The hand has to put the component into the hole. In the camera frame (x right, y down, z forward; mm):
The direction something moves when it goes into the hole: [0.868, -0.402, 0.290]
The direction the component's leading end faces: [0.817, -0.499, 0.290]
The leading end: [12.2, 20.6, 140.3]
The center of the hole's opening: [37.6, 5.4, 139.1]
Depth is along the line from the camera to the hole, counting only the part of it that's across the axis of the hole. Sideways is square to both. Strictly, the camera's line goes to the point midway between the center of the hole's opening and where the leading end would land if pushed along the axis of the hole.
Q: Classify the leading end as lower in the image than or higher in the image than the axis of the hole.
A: lower
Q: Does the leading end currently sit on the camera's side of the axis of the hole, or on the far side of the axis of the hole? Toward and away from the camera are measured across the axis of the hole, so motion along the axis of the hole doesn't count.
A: far side
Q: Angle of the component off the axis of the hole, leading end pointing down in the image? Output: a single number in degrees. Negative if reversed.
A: -6
